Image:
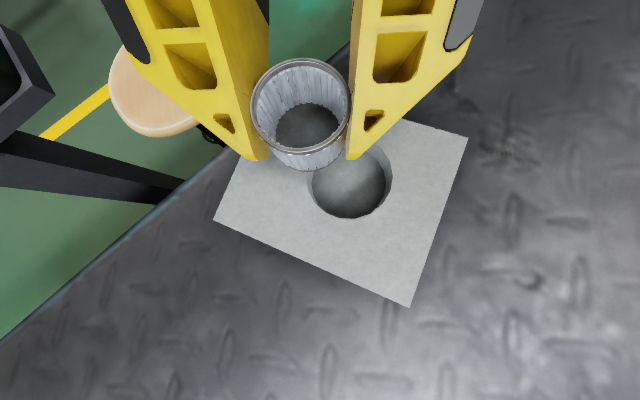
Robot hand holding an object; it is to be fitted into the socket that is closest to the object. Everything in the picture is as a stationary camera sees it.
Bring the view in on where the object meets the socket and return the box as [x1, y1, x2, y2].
[170, 20, 410, 260]
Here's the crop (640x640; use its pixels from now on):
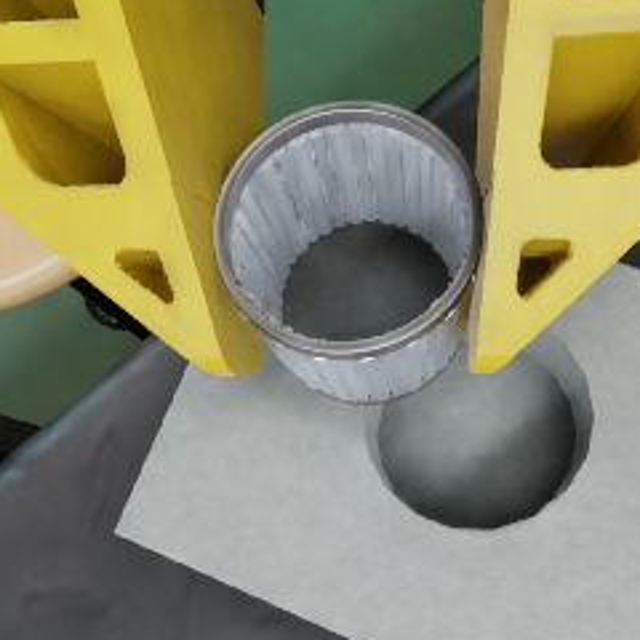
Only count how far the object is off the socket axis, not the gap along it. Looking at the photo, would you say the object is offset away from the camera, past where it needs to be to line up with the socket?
Yes
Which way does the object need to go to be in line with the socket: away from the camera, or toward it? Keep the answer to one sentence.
It needs to go toward the camera.
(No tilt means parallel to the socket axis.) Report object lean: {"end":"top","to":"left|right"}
{"end":"top","to":"right"}
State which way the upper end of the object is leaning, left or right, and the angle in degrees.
Right, 4 degrees
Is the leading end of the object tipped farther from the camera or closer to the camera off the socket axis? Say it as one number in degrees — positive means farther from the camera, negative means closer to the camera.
1
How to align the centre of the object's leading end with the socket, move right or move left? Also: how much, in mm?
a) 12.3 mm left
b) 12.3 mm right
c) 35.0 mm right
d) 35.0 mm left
b
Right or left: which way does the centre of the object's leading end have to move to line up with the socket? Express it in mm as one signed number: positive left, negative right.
-12.3
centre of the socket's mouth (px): (475, 416)
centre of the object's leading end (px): (369, 309)
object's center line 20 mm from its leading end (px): (349, 234)
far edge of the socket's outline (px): (448, 311)
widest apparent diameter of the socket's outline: 230 px
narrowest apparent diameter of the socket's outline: 220 px
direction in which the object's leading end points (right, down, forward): [0.06, 0.13, 0.99]
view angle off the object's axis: 26 degrees
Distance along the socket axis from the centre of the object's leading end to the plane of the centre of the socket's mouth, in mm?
Hard to tell from nearly end-on: about 0 to 8 mm. A look from the side would settle it.
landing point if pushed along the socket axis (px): (374, 322)
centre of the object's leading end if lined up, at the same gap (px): (475, 408)
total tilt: 4 degrees
